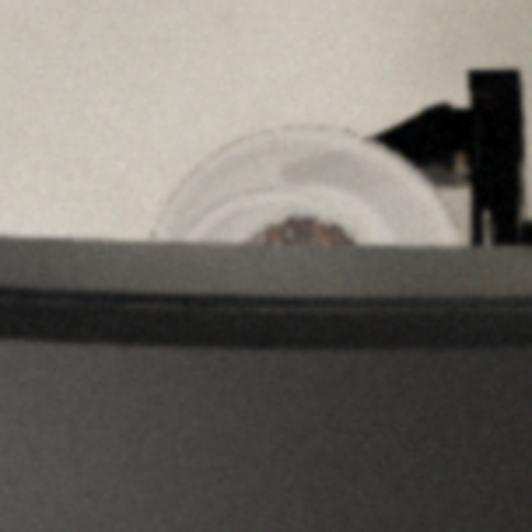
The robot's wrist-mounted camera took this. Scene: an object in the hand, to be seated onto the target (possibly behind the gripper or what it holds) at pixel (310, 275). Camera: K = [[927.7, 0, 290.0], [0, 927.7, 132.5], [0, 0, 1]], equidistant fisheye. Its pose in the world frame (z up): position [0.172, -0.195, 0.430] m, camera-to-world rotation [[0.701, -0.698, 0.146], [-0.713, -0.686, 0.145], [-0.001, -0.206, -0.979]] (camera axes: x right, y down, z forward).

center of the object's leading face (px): (273, 296)
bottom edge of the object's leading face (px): (272, 402)
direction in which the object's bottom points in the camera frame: [-0.06, 0.06, 1.00]
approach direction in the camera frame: [0.00, 0.21, 0.98]
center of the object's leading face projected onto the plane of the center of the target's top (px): (273, 296)
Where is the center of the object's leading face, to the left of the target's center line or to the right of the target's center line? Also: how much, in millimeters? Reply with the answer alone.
left, 8.2 mm
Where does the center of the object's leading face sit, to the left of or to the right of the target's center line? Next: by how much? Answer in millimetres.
left, 8.2 mm
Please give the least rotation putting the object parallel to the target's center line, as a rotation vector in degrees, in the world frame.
[-9, 4, 0]
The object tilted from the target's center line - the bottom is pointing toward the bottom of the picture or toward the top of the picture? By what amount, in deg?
Hard to tell from this view: probably between 59.0° up and 7.0° down. I'd look again from closer, or from another side.
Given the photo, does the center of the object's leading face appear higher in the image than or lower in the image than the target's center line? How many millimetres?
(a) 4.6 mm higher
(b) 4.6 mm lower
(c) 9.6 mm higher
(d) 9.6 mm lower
b
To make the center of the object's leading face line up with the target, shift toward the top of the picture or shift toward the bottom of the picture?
up
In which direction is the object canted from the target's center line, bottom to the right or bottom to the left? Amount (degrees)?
Can't tell exactly from this view: somewhere between 43.0° left and 23.0° right. A closer look or another angle would help.
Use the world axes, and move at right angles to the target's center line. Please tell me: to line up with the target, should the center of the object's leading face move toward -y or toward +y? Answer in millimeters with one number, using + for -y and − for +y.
2.6
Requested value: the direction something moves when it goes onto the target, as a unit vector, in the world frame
[0.00, 0.00, -1.00]
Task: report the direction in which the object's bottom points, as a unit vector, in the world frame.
[0.06, 0.15, -0.99]
